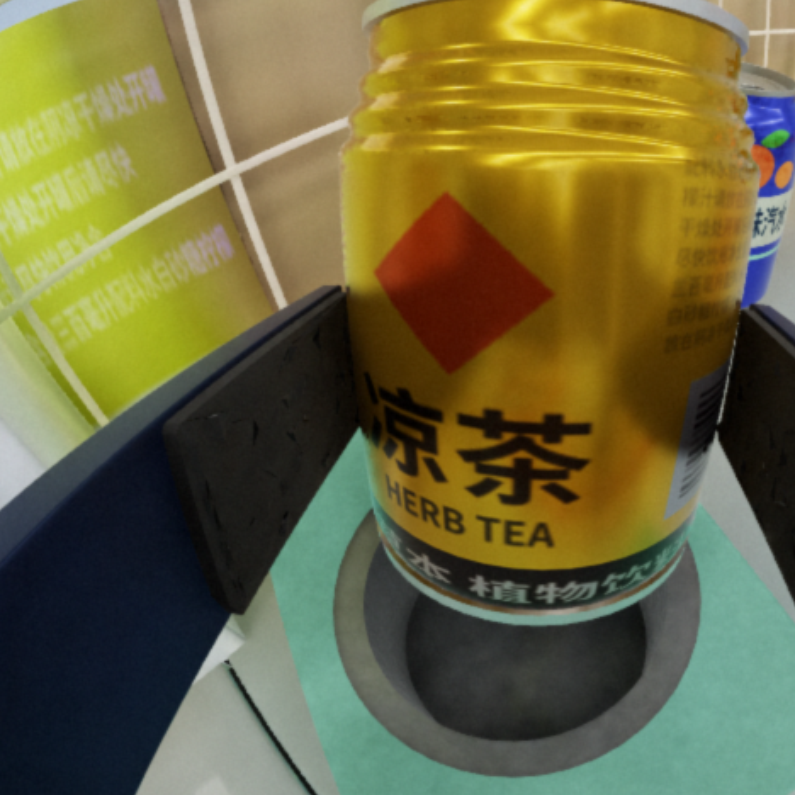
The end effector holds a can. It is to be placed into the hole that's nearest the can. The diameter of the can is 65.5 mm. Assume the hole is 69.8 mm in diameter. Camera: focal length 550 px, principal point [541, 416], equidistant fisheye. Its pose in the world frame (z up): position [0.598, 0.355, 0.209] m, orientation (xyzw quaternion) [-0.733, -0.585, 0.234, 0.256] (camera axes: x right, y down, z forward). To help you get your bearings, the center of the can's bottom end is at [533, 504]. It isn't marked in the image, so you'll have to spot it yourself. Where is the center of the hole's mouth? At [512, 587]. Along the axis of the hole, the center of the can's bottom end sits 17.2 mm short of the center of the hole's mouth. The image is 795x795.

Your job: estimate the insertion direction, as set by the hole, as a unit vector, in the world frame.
[0.00, 0.00, -1.00]
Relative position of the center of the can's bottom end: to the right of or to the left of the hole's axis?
right
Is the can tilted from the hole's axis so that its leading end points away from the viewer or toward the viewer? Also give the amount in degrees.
toward, 19 degrees
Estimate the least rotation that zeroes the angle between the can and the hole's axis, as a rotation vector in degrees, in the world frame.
[9, 19, 0]
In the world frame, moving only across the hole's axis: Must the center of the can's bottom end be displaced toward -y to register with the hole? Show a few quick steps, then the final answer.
Move to the right ≈ -7.5 mm, along [0.05, 1.00, 0.00]
Move away from the viewer ≈ -10.5 mm, along [-1.00, 0.05, 0.00]
y: -7.5 × 1.0 + -10.5 × 0.05 = -8.0 mm
Final answer: yes
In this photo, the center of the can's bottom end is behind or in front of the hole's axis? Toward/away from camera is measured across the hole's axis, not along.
behind
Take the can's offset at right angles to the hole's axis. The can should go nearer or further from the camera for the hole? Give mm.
Nearer, 10.5 mm.
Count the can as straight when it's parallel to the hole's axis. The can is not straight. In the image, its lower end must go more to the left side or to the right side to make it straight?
right
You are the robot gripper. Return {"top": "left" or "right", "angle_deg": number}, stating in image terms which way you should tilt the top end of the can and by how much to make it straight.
{"top": "left", "angle_deg": 8}
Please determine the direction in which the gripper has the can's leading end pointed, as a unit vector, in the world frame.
[0.32, -0.15, -0.93]
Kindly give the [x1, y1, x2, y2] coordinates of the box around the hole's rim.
[363, 462, 667, 740]
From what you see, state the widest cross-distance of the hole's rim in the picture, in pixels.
305 px
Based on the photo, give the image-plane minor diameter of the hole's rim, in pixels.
277 px
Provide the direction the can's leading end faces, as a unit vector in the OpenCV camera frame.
[-0.04, 0.87, 0.49]
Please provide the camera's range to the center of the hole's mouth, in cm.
12.6 cm
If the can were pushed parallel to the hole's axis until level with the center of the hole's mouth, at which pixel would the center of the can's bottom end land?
[537, 542]
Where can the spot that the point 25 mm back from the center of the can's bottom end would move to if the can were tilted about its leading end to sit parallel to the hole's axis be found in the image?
[525, 429]
